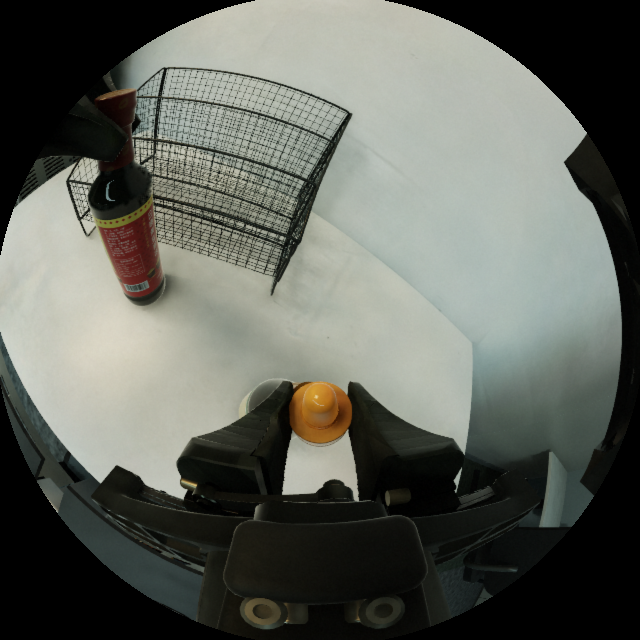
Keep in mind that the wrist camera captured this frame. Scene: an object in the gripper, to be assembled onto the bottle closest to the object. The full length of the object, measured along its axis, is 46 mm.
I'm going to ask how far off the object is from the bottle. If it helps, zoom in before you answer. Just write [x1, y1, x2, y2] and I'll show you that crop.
[280, 320, 460, 500]
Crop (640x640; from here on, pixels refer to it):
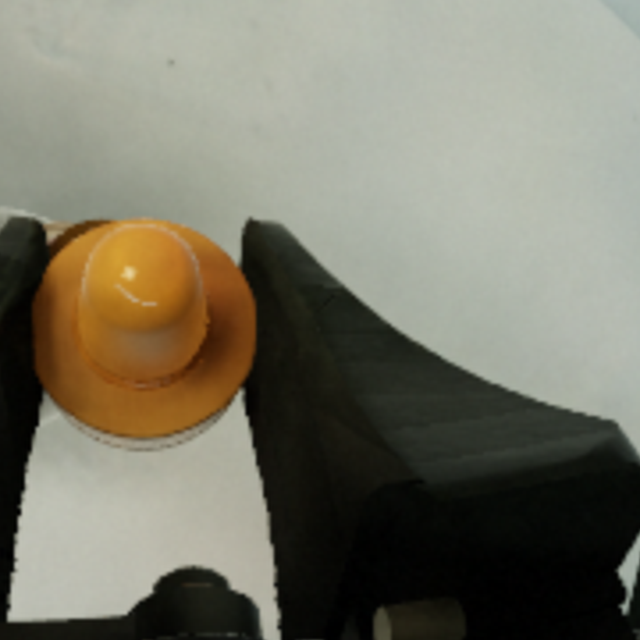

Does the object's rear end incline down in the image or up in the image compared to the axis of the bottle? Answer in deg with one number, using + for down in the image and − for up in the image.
-12

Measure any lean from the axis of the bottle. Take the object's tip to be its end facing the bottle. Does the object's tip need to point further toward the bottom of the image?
No

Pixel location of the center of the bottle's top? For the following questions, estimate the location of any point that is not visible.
[107, 293]

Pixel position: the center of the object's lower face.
[142, 350]

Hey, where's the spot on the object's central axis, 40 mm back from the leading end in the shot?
[142, 282]

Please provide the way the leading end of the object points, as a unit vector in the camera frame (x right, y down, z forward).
[0.00, 0.58, 0.82]

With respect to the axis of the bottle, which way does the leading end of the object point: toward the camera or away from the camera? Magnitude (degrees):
away, 23 deg

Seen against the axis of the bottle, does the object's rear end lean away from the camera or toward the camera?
toward

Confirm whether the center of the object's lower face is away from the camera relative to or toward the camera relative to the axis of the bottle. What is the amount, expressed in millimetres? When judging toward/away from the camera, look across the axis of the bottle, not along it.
toward, 1.2 mm

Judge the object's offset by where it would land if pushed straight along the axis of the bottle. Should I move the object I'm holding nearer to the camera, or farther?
I should move it farther.

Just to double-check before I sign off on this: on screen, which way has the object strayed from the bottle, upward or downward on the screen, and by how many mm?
Downward, 10.0 mm
